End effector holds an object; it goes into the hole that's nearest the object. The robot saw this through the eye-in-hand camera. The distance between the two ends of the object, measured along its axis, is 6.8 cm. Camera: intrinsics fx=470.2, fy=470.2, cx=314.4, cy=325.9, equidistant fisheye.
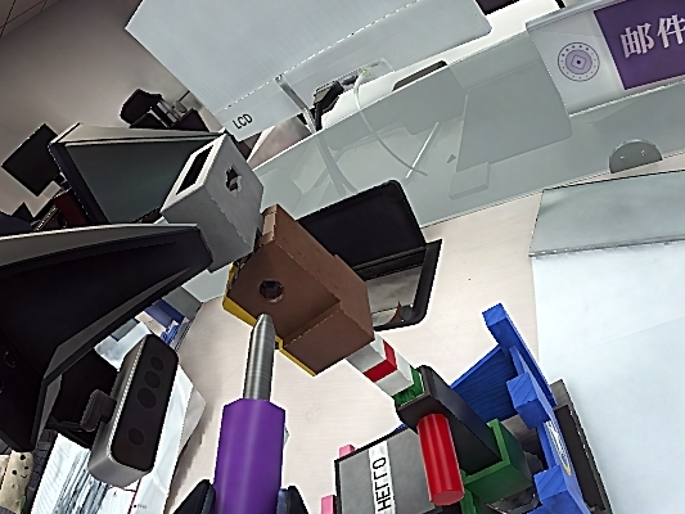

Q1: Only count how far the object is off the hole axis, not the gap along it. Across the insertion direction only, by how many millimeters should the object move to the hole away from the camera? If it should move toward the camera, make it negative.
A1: +5 mm
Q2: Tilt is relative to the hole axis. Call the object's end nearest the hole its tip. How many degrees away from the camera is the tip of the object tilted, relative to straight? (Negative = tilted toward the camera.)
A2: -10°
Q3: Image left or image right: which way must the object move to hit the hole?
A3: Image right
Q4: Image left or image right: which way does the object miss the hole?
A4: Image left
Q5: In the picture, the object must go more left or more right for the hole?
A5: More right
